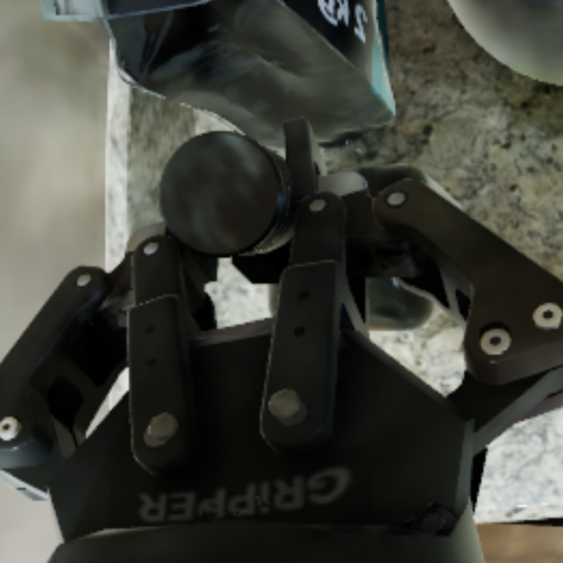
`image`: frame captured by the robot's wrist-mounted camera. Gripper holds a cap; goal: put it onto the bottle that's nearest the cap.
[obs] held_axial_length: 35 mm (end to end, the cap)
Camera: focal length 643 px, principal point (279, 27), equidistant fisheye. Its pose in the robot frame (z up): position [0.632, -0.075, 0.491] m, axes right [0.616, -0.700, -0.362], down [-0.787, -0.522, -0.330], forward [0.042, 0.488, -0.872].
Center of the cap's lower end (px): (253, 200)
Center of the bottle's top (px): (265, 246)
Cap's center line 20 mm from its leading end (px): (235, 196)
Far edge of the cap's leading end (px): (202, 193)
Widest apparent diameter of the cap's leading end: 105 px
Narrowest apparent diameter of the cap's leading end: 103 px
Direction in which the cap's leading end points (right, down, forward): [0.19, 0.31, 0.93]
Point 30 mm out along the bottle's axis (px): (222, 243)
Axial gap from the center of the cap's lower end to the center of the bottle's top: 15.8 mm
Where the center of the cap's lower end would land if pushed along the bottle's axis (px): (273, 205)
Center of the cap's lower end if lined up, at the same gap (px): (244, 245)
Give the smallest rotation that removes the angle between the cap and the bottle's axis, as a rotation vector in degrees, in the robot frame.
[-9, -5, 0]
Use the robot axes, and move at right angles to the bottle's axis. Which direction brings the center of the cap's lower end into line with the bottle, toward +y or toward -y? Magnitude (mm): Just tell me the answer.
6.6 mm -y
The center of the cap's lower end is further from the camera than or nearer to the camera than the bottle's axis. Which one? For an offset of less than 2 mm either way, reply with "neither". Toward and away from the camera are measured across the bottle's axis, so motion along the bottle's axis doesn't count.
neither
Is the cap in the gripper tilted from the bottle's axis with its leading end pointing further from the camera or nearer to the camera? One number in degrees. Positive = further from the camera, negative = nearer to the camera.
10
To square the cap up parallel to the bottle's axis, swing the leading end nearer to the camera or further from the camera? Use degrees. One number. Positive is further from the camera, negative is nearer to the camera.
-10
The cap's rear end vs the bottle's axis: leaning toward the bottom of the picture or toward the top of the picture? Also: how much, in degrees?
1° down
